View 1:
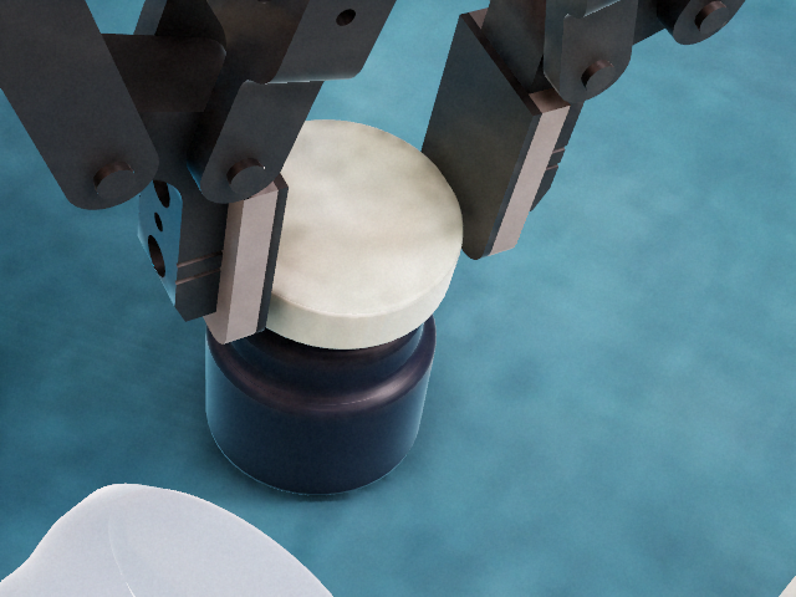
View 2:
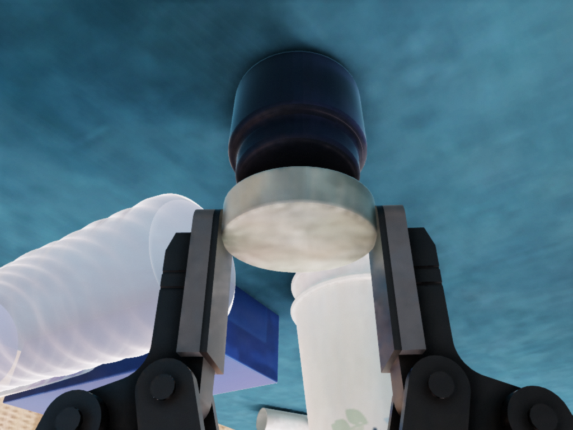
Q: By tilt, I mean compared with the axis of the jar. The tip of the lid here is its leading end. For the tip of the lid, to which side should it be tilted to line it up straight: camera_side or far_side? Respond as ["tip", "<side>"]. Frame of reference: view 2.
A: ["tip", "far_side"]
